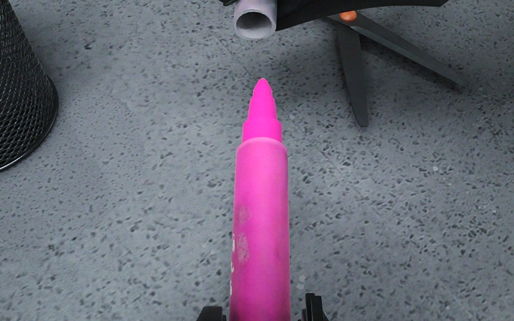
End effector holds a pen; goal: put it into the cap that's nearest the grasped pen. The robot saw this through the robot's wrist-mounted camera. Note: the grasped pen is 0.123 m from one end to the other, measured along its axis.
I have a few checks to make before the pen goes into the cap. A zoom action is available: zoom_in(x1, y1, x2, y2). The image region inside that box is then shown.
zoom_in(160, 0, 400, 240)
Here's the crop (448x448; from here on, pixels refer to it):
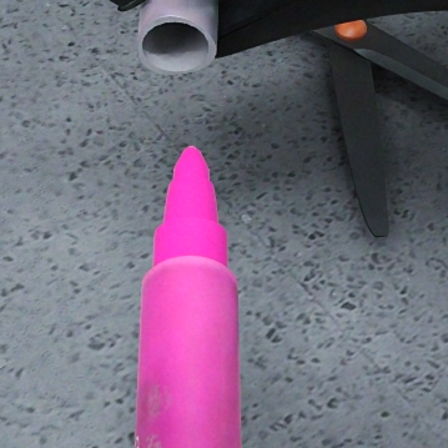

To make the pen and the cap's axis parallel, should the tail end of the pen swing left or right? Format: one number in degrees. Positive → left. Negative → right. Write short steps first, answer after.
Leading end at (191,148)
50 mm back along its center line: (188,433)
If it were straight, that would be at (180,426)
The difference has a component of 8.8 px right
At about 7.07 px/mm, that's 8.8 / 7.07 = 1.2 mm
Its tail end leans asin(1.2 / 50) = 1° that way, so its leading end points left
=> 1

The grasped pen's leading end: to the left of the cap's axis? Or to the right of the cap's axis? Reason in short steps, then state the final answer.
Leading end at (191,148), cap at (175,47)
Gap along the axis ≈ 28.3 mm
Pushed straight in, it lands at (196,27)
Its miss has a component of 20.2 px right
Scale that way ≈ 5.42 px/mm
Offset = 20.2 / 5.42 = 3.7 mm
=> Right

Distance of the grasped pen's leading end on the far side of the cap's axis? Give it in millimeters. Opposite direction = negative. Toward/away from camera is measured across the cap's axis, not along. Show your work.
Leading end at (191,148), cap at (175,47)
Gap along the axis ≈ 28.3 mm
Pushed straight in, it lands at (196,27)
Its miss has a component of 20.9 px to the near side
Scale that way ≈ 4.05 px/mm
Offset = 20.9 / 4.05 = 5.2 mm
=> -5.2

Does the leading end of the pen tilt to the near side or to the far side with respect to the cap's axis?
Near side

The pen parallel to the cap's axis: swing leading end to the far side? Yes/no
Yes
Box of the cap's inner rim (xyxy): [142, 21, 208, 71]
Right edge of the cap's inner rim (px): (209,49)
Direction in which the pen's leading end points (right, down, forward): [0.01, -0.89, 0.46]
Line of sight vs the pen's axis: 54°
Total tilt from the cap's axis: 4°
